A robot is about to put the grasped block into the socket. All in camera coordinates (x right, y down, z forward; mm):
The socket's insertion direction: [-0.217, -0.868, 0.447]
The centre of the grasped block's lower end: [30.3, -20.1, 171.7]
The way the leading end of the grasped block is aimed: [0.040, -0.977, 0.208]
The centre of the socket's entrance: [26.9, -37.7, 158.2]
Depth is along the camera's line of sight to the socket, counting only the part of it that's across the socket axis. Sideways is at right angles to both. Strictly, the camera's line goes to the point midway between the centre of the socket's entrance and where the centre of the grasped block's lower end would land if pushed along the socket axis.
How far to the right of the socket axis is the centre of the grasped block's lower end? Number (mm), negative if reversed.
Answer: -6

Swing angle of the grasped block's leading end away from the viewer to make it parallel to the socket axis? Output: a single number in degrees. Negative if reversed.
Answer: +10

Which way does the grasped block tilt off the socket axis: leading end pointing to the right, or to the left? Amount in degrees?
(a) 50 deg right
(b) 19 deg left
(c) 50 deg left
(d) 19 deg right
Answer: d

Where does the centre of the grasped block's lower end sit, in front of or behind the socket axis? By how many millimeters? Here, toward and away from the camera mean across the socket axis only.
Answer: Behind, 19 mm
